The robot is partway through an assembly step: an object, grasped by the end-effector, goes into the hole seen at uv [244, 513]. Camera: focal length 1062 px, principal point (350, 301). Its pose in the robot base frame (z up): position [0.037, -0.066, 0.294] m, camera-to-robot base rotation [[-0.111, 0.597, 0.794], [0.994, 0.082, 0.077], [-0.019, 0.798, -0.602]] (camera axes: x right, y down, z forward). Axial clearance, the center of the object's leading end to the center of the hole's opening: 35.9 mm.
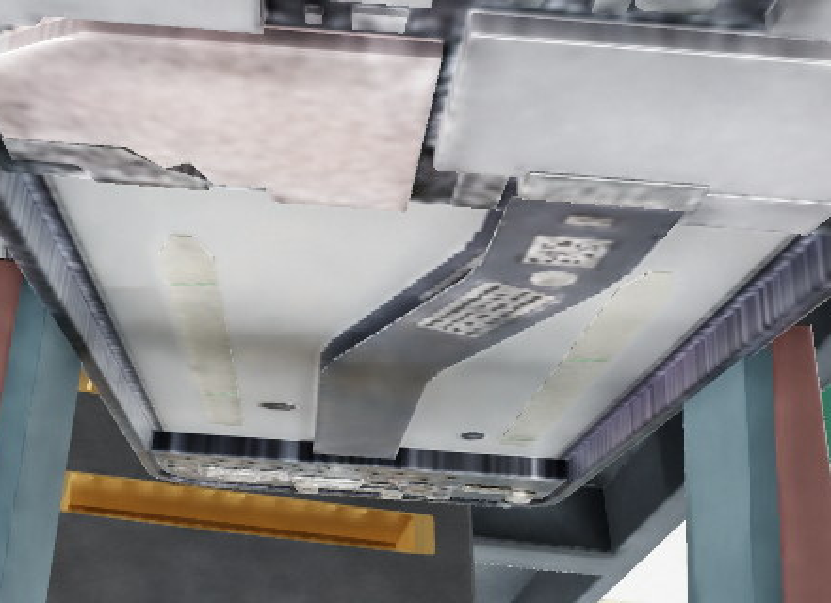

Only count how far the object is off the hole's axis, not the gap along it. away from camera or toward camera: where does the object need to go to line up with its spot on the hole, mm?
away from camera, 2.2 mm
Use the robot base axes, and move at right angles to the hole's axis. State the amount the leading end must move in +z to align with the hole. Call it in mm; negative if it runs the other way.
-7.5
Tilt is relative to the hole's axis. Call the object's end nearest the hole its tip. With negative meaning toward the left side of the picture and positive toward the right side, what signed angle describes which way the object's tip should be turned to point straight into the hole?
-4°
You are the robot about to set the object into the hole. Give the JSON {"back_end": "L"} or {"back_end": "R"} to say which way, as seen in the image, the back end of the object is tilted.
{"back_end": "L"}
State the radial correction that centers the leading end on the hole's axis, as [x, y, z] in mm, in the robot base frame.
[-1.9, -16.1, -7.5]
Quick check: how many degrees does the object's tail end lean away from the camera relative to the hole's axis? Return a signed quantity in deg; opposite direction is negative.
-18
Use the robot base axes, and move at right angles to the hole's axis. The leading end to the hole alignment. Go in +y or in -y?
-y
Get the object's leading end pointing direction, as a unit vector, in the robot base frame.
[0.96, 0.05, -0.28]
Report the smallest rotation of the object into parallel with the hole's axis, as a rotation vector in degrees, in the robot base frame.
[-2, -16, -9]
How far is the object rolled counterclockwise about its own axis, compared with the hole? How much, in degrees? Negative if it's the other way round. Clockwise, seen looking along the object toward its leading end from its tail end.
0
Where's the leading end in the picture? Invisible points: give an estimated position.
(353, 478)
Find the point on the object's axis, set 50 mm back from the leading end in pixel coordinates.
(371, 410)
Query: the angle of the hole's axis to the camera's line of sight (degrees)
26°
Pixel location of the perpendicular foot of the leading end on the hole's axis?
(272, 433)
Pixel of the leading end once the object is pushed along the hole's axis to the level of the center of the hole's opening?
(316, 553)
